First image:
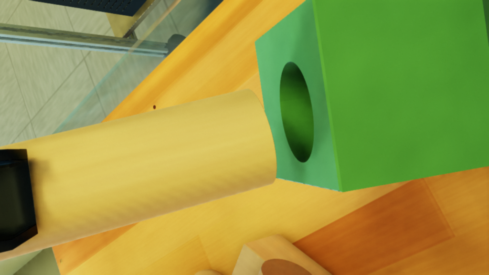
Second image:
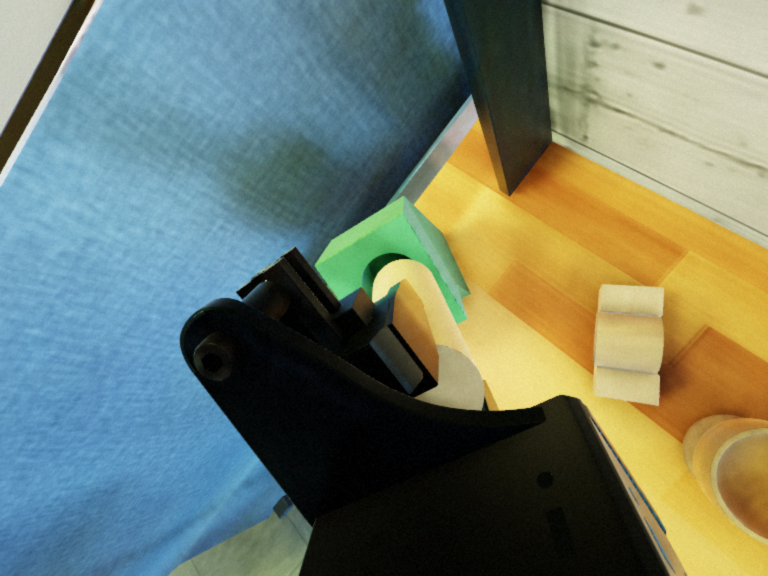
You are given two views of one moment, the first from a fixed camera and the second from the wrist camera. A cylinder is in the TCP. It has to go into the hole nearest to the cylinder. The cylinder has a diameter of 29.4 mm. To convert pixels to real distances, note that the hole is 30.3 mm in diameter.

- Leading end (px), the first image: [258, 136]
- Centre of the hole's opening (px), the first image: [295, 112]
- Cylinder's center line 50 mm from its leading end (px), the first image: [89, 180]
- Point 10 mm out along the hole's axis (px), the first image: [263, 117]
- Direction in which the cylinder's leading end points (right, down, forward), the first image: [0.94, -0.24, 0.24]
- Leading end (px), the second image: [404, 290]
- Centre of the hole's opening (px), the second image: [392, 282]
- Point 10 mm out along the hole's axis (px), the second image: [391, 290]
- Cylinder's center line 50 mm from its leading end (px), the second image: [413, 334]
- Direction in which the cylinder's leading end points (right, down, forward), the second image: [-0.01, -0.29, 0.96]
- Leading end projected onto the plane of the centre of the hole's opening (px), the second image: [404, 281]
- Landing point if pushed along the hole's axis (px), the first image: [295, 131]
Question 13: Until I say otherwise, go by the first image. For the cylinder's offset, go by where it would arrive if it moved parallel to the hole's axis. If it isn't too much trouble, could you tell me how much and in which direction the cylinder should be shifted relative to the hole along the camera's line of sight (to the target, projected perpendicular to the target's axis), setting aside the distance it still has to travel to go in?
2.3 mm toward the camera
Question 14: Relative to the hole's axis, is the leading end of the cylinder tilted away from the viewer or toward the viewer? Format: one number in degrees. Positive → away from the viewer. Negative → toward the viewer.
2
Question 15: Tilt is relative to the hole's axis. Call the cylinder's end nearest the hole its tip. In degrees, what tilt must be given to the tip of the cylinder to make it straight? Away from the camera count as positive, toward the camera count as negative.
-2°
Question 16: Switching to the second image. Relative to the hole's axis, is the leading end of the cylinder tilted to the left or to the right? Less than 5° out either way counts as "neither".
neither
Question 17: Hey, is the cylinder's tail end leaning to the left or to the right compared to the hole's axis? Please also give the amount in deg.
Right, 4°
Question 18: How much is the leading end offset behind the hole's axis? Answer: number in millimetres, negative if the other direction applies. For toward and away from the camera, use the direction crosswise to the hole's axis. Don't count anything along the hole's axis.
-1.2
